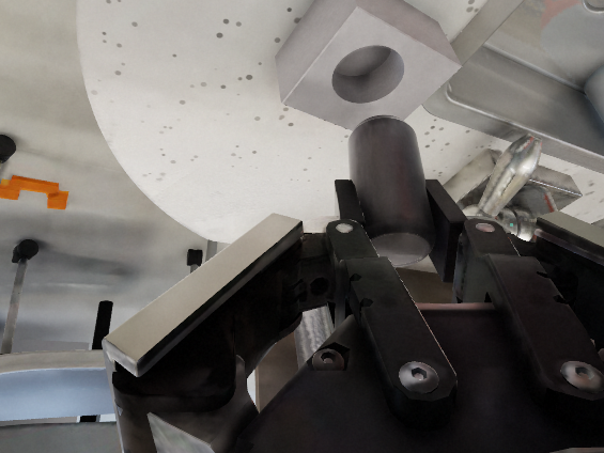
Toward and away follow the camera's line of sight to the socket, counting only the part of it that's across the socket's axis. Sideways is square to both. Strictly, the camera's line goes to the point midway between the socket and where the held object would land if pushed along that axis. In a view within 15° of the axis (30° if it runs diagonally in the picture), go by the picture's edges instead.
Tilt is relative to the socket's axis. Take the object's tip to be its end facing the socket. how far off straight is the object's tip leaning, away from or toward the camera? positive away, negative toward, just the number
+5.8°

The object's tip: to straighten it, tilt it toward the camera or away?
Toward, by 5.8°.

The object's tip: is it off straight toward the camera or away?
Away, by 5.8°.

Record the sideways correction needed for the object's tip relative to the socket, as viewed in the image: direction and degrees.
Left, 7.1°

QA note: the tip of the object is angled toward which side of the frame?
Right

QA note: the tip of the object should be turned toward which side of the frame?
Left

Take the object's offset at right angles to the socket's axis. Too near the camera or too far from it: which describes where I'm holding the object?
Too far from it.
